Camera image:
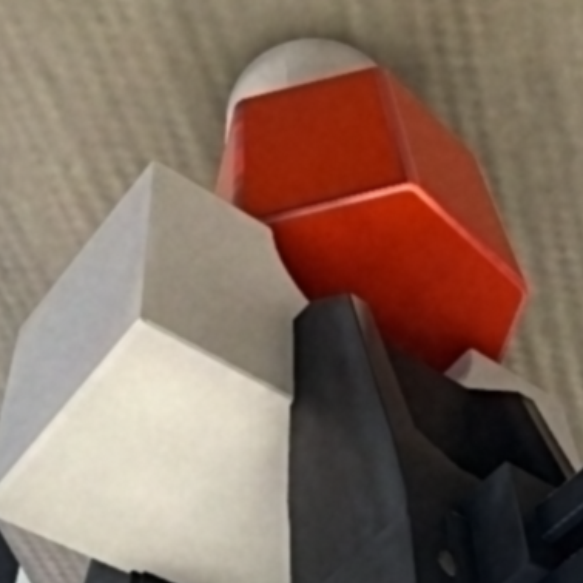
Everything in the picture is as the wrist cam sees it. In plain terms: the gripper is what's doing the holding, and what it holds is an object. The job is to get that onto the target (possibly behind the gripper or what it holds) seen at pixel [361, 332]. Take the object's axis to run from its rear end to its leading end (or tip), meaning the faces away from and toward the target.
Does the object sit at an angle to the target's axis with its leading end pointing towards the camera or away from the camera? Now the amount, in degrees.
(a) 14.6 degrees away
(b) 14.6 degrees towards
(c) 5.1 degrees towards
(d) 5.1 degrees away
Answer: c
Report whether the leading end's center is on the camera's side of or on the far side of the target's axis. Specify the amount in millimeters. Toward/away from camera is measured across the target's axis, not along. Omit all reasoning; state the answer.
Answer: Far side, 1.8 mm
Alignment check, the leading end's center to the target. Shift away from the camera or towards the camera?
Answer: Towards
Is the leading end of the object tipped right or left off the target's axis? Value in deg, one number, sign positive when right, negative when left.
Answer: 0.9
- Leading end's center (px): (302, 365)
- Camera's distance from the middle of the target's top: 15.1 cm
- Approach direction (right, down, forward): [-0.10, -0.47, 0.88]
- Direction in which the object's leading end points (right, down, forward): [-0.09, -0.55, 0.83]
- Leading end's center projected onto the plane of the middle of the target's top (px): (301, 351)
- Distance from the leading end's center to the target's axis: 8.0 mm
